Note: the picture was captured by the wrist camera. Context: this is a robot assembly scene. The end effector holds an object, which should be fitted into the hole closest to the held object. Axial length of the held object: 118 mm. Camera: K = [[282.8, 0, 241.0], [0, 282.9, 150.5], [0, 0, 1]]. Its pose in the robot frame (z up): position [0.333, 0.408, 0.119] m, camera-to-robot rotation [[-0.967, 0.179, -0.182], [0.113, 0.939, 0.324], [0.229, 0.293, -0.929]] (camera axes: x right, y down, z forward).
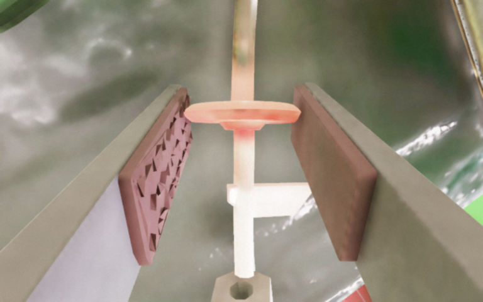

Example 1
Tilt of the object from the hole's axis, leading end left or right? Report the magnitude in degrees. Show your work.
Leading end at [244, 273]
50 mm back along its center line: [245, 125]
If it were straight, that would be at [224, 131]
The difference has a component of 23.6 px right
At about 3.28 px/mm, that's 23.6 / 3.28 = 7.2 mm
Its tail end leans asin(7.2 / 50) = 8° that way, so its leading end points left
=> left, 8°
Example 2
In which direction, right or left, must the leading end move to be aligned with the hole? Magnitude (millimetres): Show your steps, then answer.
Leading end at [244, 273], hole at [241, 290]
Gap along the axis ≈ 6.9 mm
Pushed straight in, it lands at [246, 289]
Its miss has a component of 5.0 px right
Scale that way ≈ 2.89 px/mm
Offset = 5.0 / 2.89 = 1.7 mm
=> left, 1.7 mm
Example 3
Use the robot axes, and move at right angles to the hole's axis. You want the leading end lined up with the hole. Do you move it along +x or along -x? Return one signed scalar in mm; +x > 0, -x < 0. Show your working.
Move right ≈ -1.7 mm, along [-0.99, 0.00, 0.13]
Move to the far side ≈ 0.1 mm, along [-0.13, 0.00, -0.99]
x: -1.7 × -0.99 + 0.1 × -0.13 = 1.7 mm
=> 1.7
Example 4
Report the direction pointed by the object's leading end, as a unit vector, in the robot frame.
[0.18, 0.96, 0.23]
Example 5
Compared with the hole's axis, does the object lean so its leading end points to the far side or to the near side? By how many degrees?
near side, 15°
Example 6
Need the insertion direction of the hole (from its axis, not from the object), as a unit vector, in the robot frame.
[0.00, 1.00, 0.00]
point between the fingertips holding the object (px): [242, 114]
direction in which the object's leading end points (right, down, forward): [-0.01, 1.00, 0.06]
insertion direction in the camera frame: [0.11, 0.94, 0.32]
